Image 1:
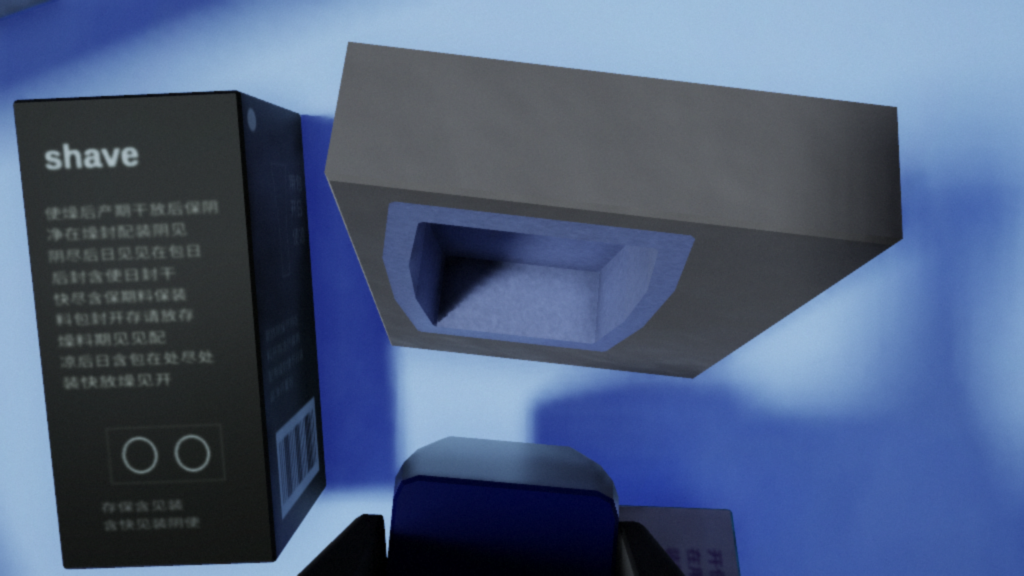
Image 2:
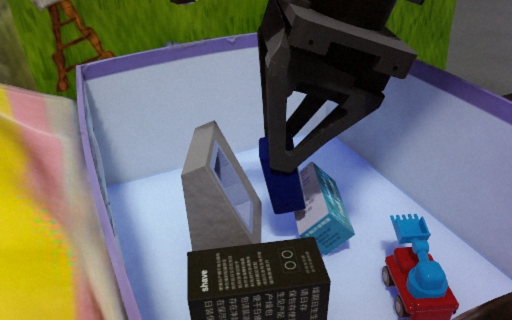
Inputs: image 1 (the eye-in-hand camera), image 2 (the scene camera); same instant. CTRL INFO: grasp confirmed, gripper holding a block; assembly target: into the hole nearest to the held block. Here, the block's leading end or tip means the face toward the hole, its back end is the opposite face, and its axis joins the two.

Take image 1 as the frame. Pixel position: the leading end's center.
[509, 457]
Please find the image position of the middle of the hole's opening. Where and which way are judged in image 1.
[523, 295]
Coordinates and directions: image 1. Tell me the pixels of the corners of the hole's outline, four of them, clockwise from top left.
[399, 219], [677, 250], [605, 345], [421, 324]
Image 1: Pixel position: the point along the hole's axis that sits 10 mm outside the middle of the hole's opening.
[517, 357]
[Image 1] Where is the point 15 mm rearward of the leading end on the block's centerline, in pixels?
[500, 560]
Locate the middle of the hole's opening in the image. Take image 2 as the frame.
[233, 187]
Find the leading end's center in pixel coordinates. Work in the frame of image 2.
[266, 177]
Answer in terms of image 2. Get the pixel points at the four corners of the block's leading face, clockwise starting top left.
[258, 136], [272, 191], [274, 217], [259, 159]
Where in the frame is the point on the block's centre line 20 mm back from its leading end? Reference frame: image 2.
[294, 171]
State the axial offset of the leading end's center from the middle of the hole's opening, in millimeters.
24.8 mm
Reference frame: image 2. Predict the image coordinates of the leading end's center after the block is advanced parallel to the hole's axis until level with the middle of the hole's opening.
[234, 188]
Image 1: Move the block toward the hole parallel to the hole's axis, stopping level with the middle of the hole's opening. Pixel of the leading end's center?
[524, 298]
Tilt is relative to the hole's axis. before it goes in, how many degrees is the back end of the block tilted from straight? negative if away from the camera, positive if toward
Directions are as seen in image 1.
-12°
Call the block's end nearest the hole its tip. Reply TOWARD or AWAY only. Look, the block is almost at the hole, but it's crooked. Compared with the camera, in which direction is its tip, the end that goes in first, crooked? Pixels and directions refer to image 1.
TOWARD
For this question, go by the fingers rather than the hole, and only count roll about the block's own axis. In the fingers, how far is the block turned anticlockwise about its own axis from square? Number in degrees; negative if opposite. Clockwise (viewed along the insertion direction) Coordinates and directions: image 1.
-1
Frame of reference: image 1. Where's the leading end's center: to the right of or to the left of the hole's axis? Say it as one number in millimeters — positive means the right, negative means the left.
0.2
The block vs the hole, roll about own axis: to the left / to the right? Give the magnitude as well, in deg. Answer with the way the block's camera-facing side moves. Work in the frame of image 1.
Left, 2°
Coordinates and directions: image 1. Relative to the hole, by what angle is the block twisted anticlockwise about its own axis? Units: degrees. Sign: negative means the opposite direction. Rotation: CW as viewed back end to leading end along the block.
2
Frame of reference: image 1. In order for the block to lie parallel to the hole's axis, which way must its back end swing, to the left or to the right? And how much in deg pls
Left, 1°
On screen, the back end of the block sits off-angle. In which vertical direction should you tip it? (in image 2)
Up
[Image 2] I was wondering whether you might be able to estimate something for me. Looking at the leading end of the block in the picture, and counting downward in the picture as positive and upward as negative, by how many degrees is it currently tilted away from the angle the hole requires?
-10°
